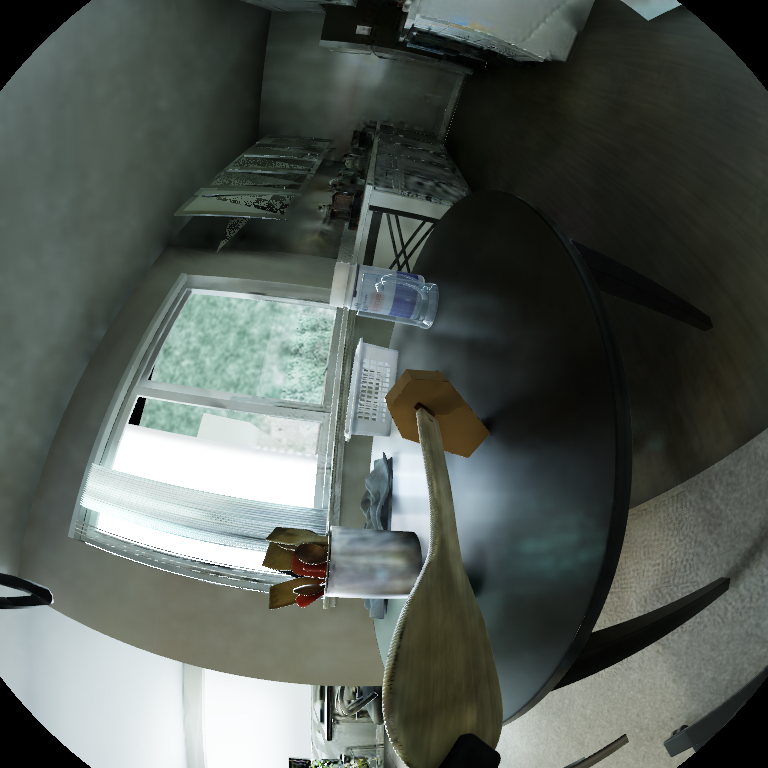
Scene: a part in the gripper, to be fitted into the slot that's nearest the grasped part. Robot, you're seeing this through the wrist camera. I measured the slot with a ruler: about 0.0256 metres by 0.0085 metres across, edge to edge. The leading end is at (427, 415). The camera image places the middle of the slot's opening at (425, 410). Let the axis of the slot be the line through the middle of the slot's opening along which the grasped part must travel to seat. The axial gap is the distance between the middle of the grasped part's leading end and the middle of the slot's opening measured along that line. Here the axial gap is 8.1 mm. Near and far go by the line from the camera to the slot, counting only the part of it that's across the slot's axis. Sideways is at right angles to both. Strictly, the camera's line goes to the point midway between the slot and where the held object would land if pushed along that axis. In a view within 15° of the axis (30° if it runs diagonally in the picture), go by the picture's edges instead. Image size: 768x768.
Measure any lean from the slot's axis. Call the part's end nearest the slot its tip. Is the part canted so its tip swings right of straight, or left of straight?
Right
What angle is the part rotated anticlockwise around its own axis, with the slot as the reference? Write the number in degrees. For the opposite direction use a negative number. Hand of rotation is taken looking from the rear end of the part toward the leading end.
-2
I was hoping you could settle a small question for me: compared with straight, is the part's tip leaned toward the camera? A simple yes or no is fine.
No
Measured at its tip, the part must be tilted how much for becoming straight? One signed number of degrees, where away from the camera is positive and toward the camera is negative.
-8°
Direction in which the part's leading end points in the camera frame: [0.07, -0.31, 0.95]
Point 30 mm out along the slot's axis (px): (432, 424)
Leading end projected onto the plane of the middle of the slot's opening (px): (425, 412)
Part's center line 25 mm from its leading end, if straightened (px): (432, 427)
